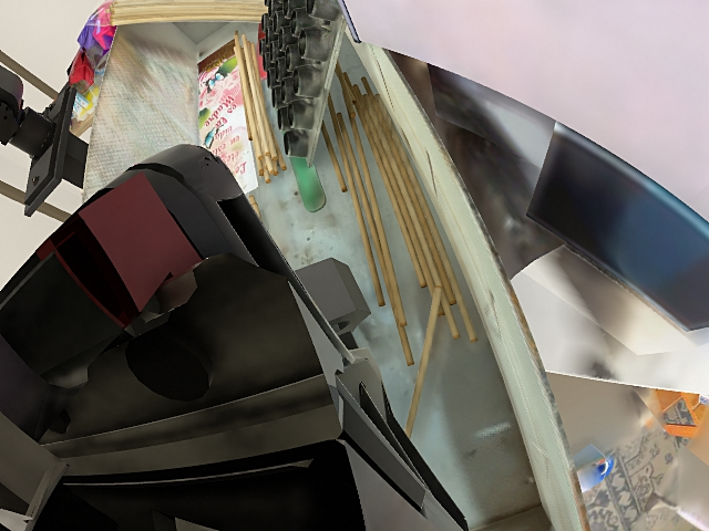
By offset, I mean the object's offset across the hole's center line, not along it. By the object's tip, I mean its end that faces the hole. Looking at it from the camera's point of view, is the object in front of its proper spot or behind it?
front
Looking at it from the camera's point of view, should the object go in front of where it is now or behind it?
behind
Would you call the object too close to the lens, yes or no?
Yes
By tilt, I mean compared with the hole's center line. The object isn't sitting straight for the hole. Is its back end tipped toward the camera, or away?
Away
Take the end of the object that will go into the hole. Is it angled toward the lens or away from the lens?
Toward the lens
